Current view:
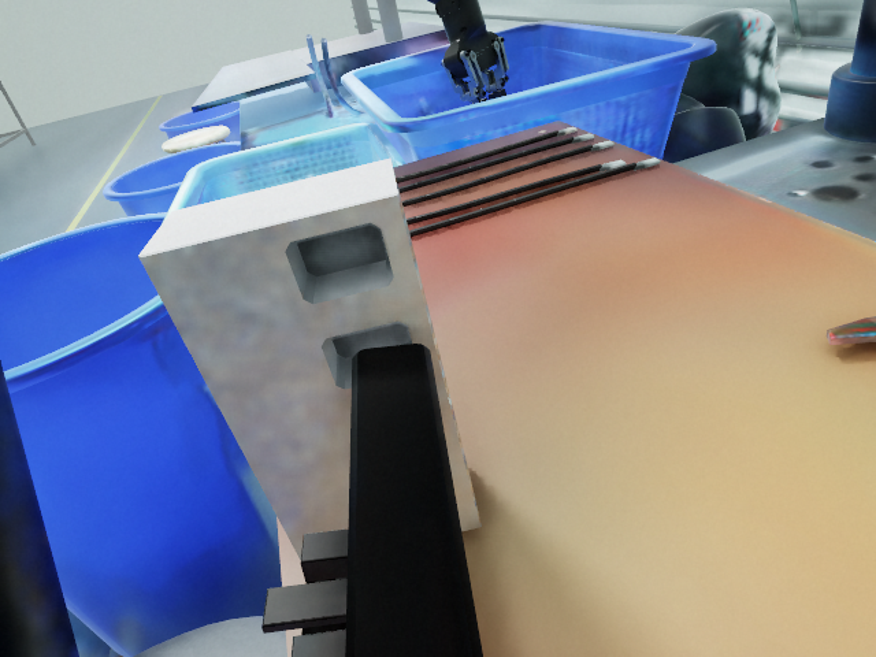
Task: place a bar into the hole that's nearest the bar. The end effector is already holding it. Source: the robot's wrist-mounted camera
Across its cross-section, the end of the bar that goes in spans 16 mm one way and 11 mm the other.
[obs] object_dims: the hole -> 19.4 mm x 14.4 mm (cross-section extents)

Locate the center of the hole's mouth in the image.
(370, 356)
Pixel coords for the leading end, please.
(392, 363)
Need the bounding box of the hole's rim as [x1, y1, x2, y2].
[318, 319, 420, 391]
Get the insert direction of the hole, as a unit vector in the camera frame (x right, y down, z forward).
[-0.12, -0.52, 0.85]
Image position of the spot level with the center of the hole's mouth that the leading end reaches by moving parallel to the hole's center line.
(391, 346)
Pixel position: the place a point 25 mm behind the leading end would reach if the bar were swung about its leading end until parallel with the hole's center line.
(400, 444)
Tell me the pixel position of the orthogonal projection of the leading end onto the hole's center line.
(371, 373)
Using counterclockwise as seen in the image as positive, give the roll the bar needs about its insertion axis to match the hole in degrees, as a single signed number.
8.7
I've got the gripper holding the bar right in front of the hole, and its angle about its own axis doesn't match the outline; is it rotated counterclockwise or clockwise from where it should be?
It's rotated 8.7° clockwise from where it should be.
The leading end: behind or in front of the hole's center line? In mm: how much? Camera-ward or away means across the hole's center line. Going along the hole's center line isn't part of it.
2.1 mm in front
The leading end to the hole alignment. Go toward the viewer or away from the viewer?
Away
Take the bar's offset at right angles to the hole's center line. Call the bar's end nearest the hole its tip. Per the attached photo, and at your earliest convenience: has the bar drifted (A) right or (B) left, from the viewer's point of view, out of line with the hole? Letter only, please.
A
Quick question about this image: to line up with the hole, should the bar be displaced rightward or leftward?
It should be displaced leftward.
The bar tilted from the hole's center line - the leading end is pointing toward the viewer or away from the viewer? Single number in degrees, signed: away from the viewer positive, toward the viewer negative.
-1.4
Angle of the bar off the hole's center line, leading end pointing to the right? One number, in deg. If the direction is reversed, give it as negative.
0.8
